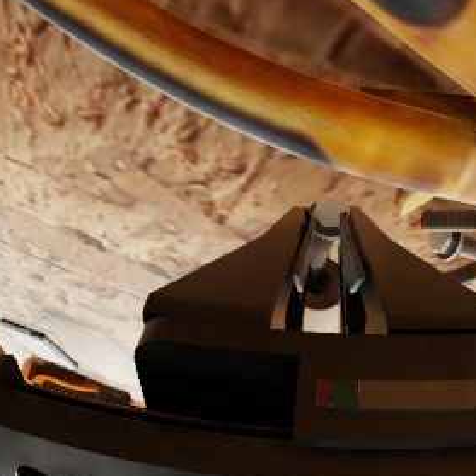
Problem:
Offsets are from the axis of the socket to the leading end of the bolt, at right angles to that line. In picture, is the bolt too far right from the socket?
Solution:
No
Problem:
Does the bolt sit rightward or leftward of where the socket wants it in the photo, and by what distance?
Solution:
Leftward, 3.2 mm
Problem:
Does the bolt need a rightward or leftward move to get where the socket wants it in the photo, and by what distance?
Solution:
Rightward, 3.2 mm
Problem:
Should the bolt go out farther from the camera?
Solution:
No
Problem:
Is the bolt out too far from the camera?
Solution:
Yes
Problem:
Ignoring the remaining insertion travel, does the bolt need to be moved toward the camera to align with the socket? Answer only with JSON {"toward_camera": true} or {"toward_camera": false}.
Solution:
{"toward_camera": true}
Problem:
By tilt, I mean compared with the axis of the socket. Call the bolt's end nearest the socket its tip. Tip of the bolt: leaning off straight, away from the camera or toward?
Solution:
Toward
